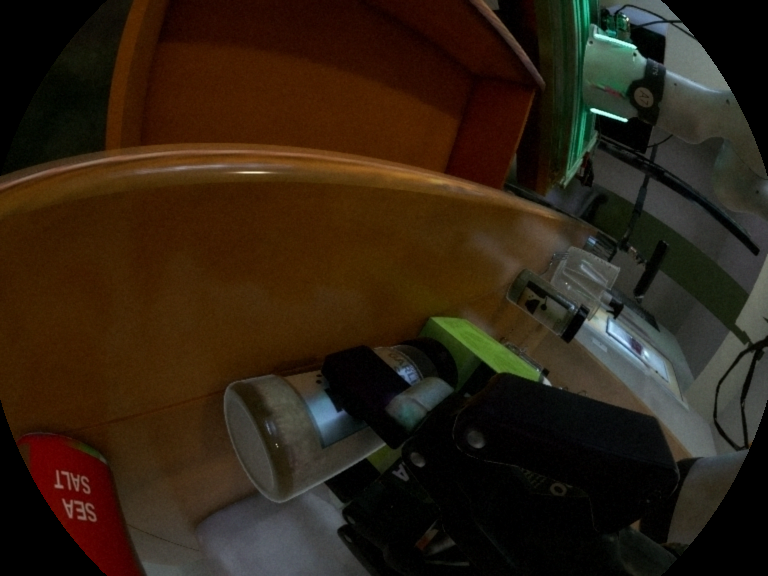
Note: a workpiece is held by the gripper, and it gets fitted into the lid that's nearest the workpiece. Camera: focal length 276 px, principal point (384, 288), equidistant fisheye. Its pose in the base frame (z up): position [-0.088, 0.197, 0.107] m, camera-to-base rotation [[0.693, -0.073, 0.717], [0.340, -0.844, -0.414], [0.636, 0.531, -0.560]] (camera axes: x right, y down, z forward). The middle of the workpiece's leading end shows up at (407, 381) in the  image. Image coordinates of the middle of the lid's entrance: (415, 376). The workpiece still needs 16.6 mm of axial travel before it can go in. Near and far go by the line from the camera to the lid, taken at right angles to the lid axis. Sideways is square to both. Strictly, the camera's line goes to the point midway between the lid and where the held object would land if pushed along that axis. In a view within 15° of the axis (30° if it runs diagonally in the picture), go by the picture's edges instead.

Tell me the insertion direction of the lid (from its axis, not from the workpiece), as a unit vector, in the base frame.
[1.00, 0.00, 0.01]
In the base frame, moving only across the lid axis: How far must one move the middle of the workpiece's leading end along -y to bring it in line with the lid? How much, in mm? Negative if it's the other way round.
8.1
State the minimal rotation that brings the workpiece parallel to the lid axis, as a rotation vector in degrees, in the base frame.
[0, -3, 5]
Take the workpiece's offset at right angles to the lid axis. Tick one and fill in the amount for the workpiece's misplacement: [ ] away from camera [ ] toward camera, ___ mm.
Toward camera, 9.0 mm
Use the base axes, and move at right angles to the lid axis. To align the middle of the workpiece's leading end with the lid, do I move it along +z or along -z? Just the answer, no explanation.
-z
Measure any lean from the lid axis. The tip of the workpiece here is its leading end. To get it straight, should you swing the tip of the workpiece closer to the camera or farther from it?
closer
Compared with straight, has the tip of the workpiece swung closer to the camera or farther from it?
farther
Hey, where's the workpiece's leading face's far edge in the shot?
(383, 392)
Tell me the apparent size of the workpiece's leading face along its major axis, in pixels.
73 px
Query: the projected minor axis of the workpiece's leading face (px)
58 px
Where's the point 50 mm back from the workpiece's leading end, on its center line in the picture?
(335, 413)
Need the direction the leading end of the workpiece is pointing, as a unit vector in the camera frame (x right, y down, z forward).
[0.63, -0.02, 0.77]
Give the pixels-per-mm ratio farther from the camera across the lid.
1.2
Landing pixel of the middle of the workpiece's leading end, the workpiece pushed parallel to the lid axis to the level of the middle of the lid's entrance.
(425, 371)
